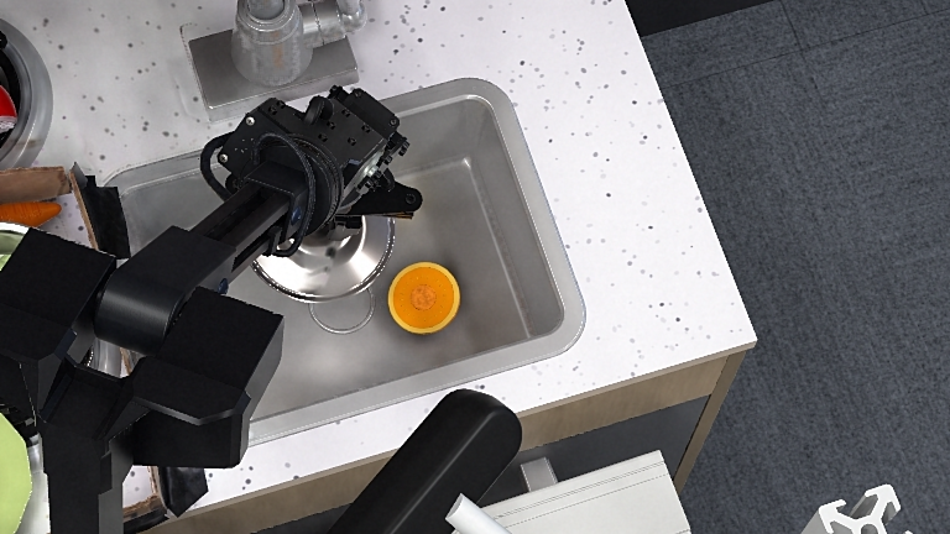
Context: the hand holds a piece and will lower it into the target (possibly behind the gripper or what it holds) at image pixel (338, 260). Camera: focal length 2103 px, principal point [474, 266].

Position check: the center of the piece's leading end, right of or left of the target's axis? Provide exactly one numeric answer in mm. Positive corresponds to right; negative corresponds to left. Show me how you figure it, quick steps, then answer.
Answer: Bottom at [317, 228], target at [338, 260]
Gap along the axis ≈ 7.0 mm
Pushed straight in, it lands at [317, 233]
Its miss has a component of 18.5 px left
Scale that way ≈ 1.79 px/mm
Offset = 18.5 / 1.79 = 10.3 mm
Answer: -10.3

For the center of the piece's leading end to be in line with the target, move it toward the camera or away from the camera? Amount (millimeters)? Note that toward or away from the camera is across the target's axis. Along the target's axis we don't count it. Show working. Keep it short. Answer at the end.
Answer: Bottom at [317, 228], target at [338, 260]
Gap along the axis ≈ 7.0 mm
Pushed straight in, it lands at [317, 233]
Its miss has a component of 28.4 px away from the camera
Scale that way ≈ 1.66 px/mm
Offset = 28.4 / 1.66 = 17.1 mm
Answer: toward, 17.1 mm

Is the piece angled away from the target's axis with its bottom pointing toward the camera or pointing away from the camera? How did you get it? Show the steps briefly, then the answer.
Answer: If it were straight, the piece would be seen about 23° from end-on
It's seen about 19° from end-on
Its rear end leans 23 - 19 = 4° toward the camera, so its bottom points away from the camera
Answer: away

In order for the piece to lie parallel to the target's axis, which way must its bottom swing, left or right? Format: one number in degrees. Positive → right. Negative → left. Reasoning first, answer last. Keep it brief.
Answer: Bottom at [317, 228]
10 mm back along its center line: [318, 223]
If it were straight, that would be at [316, 221]
The difference has a component of 2.1 px right
At about 1.81 px/mm, that's 2.1 / 1.81 = 1.2 mm
Its rear end leans asin(1.2 / 10) = 7° that way, so its bottom points left
Answer: 7

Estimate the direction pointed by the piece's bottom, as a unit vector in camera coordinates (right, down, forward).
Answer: [-0.15, 0.29, 0.94]
